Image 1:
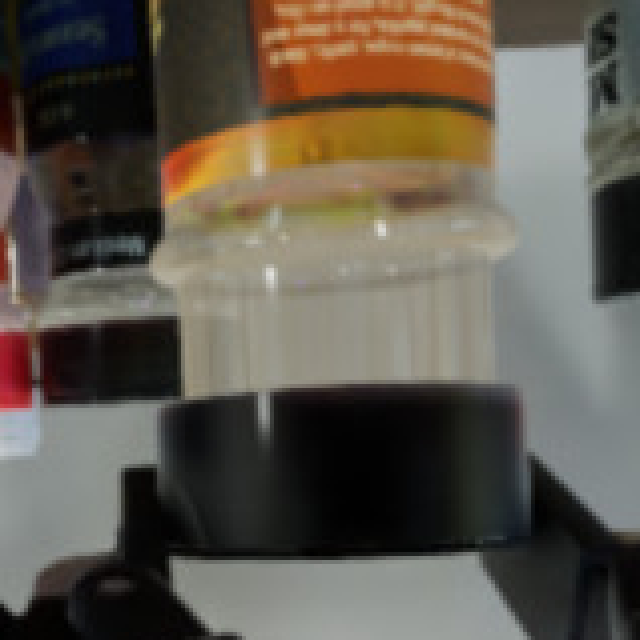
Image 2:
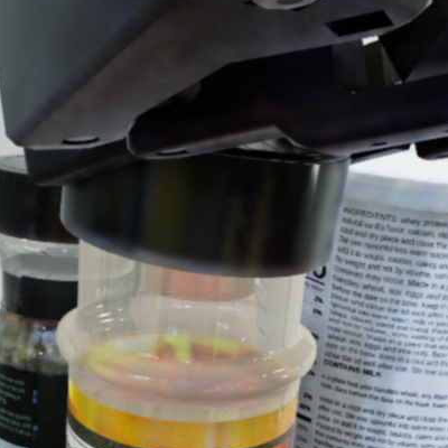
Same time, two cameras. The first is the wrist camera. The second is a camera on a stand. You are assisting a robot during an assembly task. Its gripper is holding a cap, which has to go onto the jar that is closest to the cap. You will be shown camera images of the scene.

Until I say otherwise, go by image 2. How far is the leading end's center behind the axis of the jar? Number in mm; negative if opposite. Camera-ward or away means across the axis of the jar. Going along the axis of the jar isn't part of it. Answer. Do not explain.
0.0
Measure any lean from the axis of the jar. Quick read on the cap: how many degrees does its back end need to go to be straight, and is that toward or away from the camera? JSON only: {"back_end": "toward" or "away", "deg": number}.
{"back_end": "away", "deg": 3}
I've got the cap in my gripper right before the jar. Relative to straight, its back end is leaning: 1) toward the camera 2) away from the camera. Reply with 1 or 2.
1
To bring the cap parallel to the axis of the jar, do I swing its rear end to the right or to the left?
left
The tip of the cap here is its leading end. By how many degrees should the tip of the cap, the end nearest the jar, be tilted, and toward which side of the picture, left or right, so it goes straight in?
4° to the right
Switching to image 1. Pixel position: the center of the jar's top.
[329, 277]
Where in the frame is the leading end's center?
[333, 403]
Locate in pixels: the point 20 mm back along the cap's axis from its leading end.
[339, 532]
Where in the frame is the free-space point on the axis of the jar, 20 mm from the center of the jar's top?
[335, 407]
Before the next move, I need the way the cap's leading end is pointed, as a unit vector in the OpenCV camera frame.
[-0.04, -1.00, 0.03]
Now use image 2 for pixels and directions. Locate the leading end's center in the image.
[198, 231]
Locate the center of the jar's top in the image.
[189, 321]
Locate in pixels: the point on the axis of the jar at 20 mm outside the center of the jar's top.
[195, 228]
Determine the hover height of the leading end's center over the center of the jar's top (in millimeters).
19.4 mm
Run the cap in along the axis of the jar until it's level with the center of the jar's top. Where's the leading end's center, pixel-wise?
[191, 321]
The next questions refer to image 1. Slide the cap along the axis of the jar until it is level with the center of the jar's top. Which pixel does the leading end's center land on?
[326, 277]
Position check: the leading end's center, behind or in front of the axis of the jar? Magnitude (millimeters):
in front, 0.3 mm
